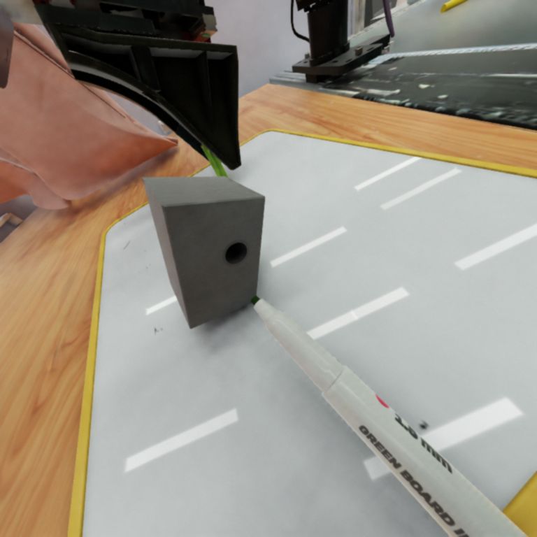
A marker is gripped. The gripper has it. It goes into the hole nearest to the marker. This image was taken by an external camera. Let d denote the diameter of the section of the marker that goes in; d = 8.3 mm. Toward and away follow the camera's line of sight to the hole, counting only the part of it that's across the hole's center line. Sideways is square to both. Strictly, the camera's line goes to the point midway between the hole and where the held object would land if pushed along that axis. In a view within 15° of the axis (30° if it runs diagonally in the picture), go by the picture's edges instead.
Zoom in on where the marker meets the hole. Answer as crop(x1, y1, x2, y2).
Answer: crop(140, 220, 330, 410)
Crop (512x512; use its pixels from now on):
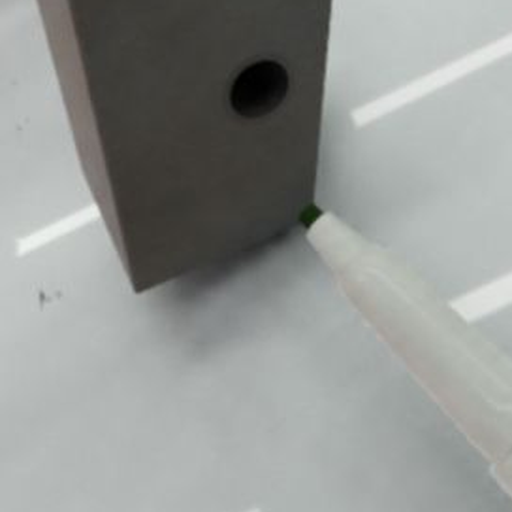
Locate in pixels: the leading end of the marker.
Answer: (307,212)
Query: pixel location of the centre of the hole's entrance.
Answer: (260,90)
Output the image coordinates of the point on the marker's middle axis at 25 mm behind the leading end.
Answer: (460,368)
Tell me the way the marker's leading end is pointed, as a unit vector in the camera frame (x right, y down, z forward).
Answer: [-0.68, -0.57, 0.46]
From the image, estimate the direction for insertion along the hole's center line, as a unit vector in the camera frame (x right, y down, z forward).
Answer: [-0.58, -0.52, 0.62]
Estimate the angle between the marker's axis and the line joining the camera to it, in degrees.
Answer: 66°
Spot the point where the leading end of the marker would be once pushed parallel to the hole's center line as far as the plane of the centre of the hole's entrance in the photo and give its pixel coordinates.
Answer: (221,111)
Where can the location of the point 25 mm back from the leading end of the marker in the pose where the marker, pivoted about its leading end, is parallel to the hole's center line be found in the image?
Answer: (444,375)
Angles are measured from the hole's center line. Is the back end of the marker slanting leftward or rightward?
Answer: It slants rightward.
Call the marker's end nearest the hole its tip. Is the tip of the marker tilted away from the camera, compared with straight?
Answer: No
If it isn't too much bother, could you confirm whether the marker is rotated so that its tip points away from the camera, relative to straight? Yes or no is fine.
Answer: No
